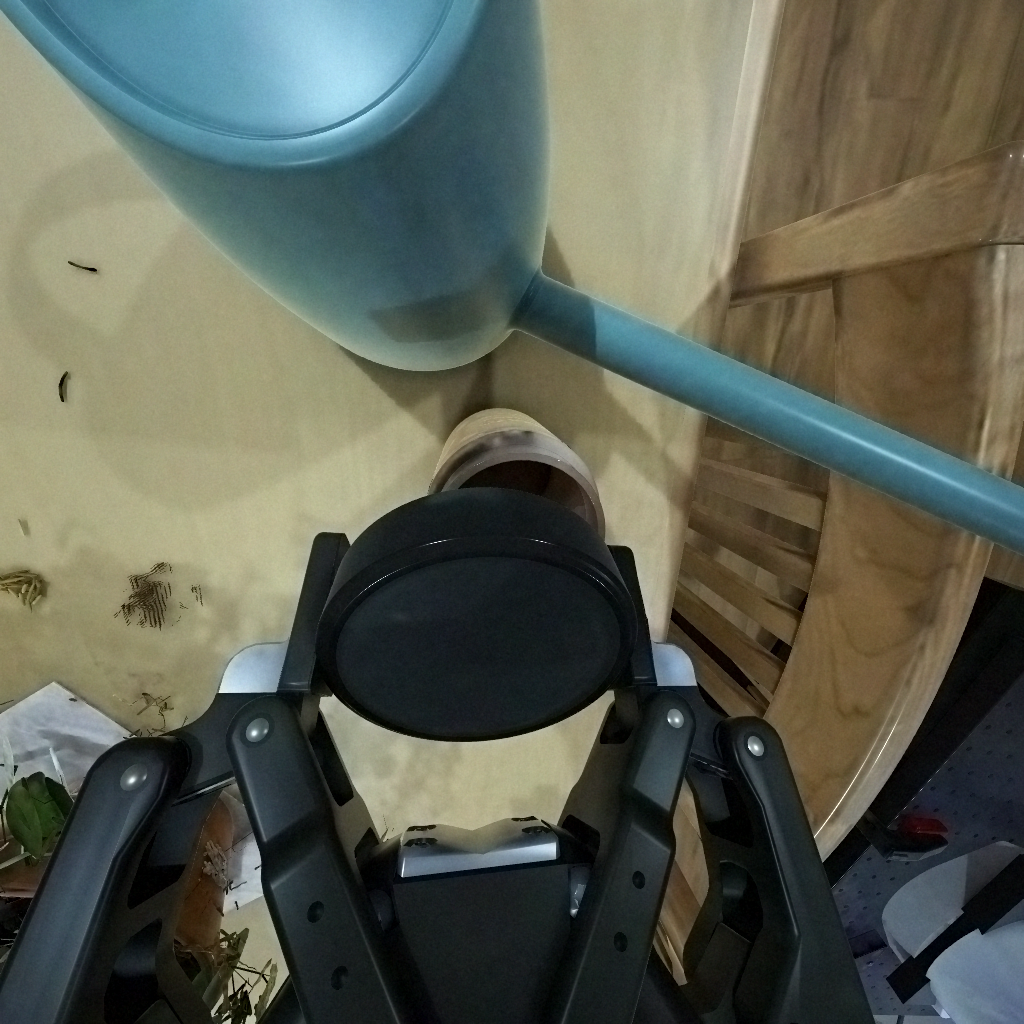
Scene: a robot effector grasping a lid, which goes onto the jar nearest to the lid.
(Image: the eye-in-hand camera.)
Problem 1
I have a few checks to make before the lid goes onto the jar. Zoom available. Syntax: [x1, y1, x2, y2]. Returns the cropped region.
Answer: [320, 300, 830, 810]
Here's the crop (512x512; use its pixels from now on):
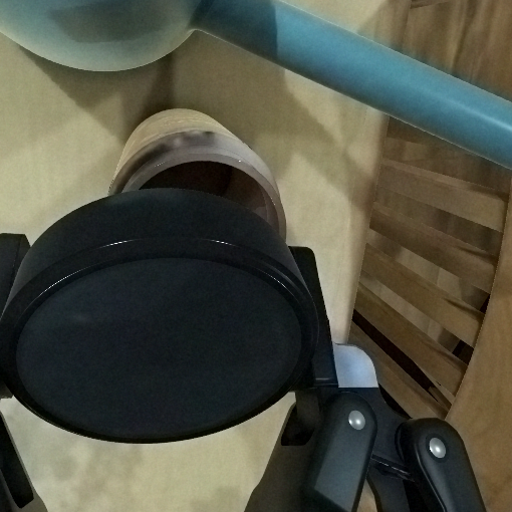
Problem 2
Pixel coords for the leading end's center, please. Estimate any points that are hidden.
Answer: (161, 307)
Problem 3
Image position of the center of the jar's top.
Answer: (200, 240)
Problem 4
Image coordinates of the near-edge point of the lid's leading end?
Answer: (134, 189)
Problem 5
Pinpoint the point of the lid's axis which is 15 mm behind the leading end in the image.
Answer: (164, 355)
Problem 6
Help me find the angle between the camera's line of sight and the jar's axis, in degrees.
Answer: 25°
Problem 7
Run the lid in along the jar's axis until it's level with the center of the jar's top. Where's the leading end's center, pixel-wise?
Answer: (159, 242)
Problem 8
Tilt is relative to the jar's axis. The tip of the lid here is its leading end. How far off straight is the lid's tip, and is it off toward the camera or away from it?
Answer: 14°, toward the camera
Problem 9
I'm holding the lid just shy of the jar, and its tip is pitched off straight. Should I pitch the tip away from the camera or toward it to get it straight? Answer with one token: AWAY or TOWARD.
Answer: AWAY
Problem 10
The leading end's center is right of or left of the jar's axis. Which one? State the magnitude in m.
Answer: left, 0.0154 m
